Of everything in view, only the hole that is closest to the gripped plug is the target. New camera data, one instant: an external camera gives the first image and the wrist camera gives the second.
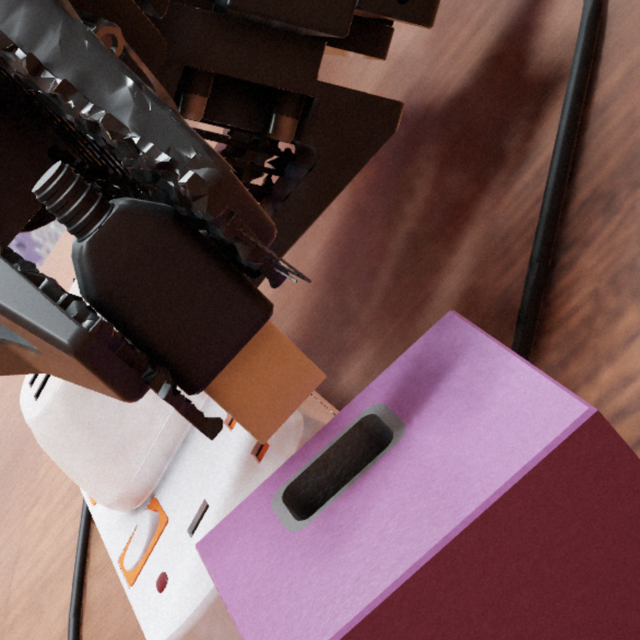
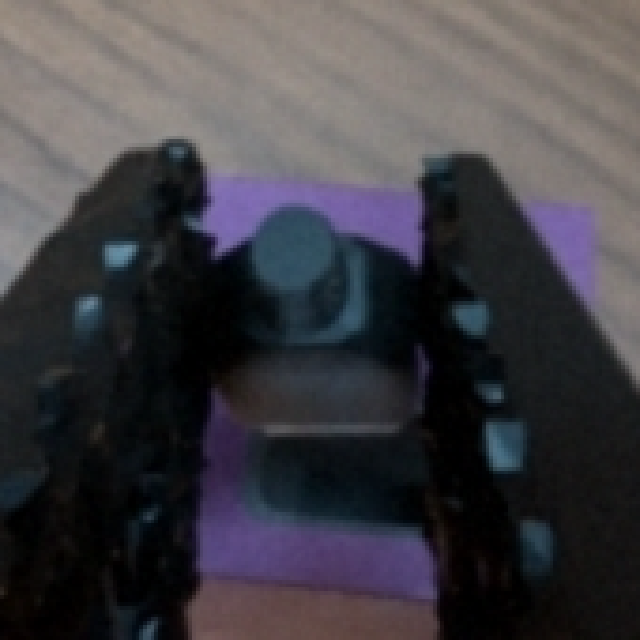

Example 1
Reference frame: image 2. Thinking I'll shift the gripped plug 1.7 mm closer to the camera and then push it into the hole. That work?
Not yet. Swing the gripped plug's back end 5 degrees farther from the camera, pivoting on its leading end. Turn it 7 degrees clockwise, as seen from its back end. Then make that move, and guide it straight in.
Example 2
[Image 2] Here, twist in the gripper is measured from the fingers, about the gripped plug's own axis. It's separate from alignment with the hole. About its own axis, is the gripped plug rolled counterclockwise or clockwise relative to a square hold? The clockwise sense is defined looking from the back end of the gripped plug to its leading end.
clockwise
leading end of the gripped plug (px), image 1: [289, 406]
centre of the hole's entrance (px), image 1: [336, 466]
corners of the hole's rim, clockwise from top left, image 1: [277, 494], [371, 409], [398, 436], [299, 526]
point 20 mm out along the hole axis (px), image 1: [240, 369]
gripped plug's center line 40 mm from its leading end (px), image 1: [66, 194]
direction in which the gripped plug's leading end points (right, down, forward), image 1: [0.71, 0.65, 0.27]
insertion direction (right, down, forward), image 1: [0.68, 0.65, 0.35]
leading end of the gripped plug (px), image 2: [333, 404]
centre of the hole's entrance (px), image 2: [353, 461]
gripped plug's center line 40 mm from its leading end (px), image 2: [296, 262]
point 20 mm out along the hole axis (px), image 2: [337, 392]
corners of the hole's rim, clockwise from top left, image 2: [274, 397], [447, 415], [439, 530], [255, 509]
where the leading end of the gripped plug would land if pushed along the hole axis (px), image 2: [343, 444]
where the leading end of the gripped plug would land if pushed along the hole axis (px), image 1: [346, 464]
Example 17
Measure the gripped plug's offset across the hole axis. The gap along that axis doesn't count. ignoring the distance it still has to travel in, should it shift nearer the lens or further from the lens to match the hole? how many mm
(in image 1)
further from the lens, 1.4 mm
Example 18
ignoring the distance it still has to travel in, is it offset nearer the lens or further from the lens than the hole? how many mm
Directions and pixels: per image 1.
nearer the lens, 1.4 mm
